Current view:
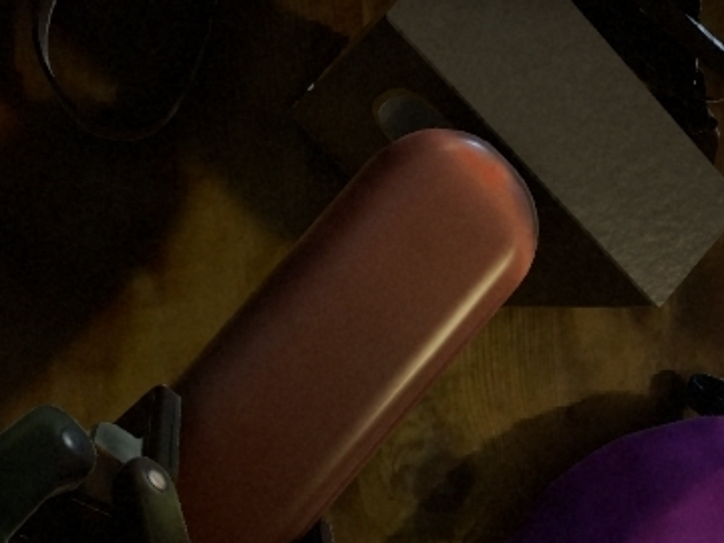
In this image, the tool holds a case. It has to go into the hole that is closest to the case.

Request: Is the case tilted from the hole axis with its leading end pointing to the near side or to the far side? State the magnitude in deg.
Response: Far side, 1°

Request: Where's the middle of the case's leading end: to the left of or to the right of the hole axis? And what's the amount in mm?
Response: Right, 9 mm

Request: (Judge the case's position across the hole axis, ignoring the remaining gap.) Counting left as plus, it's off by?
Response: -9 mm

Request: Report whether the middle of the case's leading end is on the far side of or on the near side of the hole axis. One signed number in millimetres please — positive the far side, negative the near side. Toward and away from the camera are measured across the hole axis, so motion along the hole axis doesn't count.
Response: -25

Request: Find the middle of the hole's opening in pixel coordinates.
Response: (450, 166)

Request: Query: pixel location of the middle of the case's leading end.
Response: (493, 164)

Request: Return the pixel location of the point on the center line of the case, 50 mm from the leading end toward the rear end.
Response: (369, 306)

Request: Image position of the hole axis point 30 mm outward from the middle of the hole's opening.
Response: (385, 242)

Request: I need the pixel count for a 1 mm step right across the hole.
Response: 3.4

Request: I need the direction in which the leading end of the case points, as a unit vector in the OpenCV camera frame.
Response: [0.66, -0.75, 0.05]

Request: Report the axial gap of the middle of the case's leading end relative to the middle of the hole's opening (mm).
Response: 4 mm

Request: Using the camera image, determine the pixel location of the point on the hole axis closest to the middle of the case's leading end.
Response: (442, 176)

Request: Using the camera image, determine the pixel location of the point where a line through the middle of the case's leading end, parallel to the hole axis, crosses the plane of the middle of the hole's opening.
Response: (502, 154)

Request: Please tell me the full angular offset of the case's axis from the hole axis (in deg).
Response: 1°
